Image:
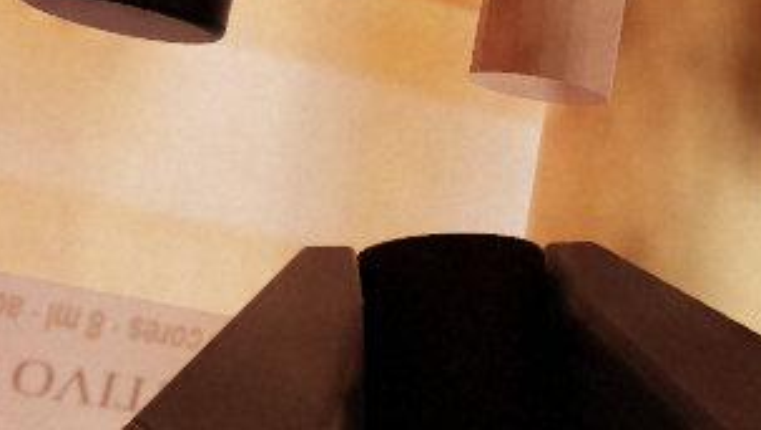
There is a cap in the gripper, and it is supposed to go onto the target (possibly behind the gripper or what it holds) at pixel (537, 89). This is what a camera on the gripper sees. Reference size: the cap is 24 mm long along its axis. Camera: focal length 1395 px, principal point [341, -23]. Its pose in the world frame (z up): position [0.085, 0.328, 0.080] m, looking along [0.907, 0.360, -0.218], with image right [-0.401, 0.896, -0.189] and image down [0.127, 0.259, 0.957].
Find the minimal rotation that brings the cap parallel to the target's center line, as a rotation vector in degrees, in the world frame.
[7, 15, 0]
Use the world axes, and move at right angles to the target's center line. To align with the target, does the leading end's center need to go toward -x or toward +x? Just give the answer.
-x
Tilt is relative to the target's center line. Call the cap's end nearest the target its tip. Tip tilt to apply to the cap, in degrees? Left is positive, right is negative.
-13°
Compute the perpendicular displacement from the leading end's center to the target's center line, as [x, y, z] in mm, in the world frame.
[-4.3, 2.8, 0.0]
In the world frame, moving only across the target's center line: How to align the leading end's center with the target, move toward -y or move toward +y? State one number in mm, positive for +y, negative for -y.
2.8
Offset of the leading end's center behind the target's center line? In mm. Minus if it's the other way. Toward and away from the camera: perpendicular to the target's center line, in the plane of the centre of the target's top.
2.4
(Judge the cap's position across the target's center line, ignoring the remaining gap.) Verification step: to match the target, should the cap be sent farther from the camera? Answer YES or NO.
NO
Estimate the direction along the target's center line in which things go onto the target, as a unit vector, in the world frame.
[0.00, 0.00, -1.00]
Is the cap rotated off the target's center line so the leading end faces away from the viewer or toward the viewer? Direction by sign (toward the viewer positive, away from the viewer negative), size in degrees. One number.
-10
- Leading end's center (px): [449, 252]
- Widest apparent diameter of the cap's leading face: 191 px
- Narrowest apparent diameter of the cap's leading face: 41 px
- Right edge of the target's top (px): [609, 102]
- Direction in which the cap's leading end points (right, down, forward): [-0.02, -0.92, 0.40]
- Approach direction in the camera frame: [0.19, -0.96, 0.22]
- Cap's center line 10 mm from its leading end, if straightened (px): [426, 385]
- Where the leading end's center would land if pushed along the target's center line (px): [477, 84]
